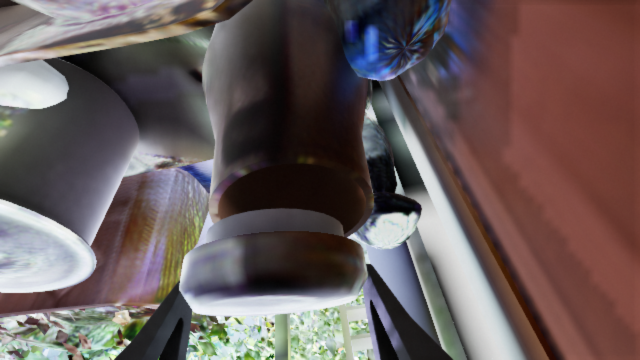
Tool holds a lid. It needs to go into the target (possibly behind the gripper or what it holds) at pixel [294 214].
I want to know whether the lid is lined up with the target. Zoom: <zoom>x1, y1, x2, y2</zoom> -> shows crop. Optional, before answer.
<zoom>80, 0, 440, 360</zoom>
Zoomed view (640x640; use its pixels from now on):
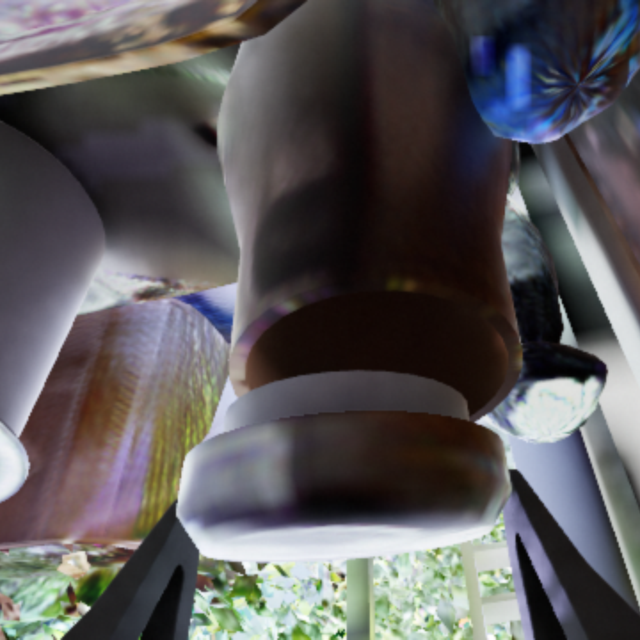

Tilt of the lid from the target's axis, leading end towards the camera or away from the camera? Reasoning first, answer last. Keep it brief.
If it were straight, the lid would be seen about 60° from end-on
It's seen about 71° from end-on
Its back end leans 71 - 60 = 11° away from the camera, so its leading end points towards the camera
Answer: towards

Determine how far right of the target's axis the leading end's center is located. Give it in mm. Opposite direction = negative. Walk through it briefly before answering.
Leading end at (350, 420), target at (380, 381)
Gap along the axis ≈ 7.0 mm
Pushed straight in, it lands at (350, 398)
Its miss has a component of 30.4 px left
Scale that way ≈ 3.55 px/mm
Offset = 30.4 / 3.55 = 8.6 mm
Answer: -8.6

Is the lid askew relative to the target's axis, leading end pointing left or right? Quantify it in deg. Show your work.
Leading end at (350, 420)
30 mm back along its center line: (352, 535)
If it were straight, that would be at (351, 529)
The difference has a component of 0.8 px right
At about 4.12 px/mm, that's 0.8 / 4.12 = 0.2 mm
Its back end leans asin(0.2 / 30) = 0° that way
Answer: 0 deg

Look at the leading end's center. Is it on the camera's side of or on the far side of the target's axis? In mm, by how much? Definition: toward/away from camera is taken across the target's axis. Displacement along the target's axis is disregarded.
8.4 mm to the far side

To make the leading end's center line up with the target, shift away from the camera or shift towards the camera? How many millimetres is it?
8.4 mm towards

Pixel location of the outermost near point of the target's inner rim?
(382, 289)

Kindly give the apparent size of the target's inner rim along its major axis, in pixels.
262

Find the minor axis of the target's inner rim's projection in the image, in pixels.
151

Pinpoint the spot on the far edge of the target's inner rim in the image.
(379, 443)

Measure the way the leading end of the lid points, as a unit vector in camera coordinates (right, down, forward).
[-0.09, -0.86, 0.50]

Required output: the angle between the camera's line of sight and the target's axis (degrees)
56
